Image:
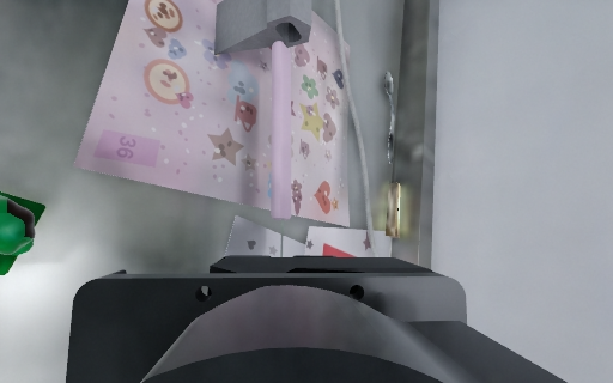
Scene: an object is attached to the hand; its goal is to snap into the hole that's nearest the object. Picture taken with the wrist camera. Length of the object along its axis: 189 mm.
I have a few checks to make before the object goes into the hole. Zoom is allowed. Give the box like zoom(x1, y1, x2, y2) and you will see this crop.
zoom(230, 0, 360, 130)
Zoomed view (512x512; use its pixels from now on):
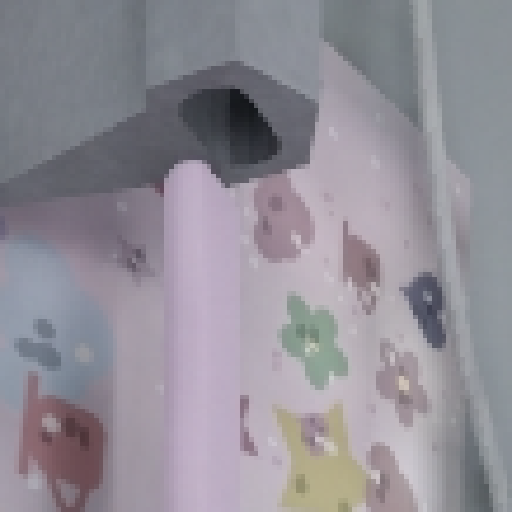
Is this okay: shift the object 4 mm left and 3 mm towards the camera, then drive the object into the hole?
Not yet. That move goes the wrong way. Shift the object 4 mm right and 3 mm towards the camera. Then guide it straight in.
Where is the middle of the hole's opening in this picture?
(231, 129)
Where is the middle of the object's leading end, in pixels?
(203, 182)
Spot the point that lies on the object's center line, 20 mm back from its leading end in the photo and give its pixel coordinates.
(202, 299)
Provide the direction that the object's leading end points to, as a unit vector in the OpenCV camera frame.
[0.00, -0.99, 0.14]
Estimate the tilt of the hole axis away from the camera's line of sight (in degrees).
54
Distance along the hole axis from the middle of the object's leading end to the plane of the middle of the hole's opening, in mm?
8 mm
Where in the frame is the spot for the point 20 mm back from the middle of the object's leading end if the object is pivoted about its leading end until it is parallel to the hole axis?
(201, 301)
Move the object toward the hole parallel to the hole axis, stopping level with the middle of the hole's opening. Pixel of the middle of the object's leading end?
(204, 138)
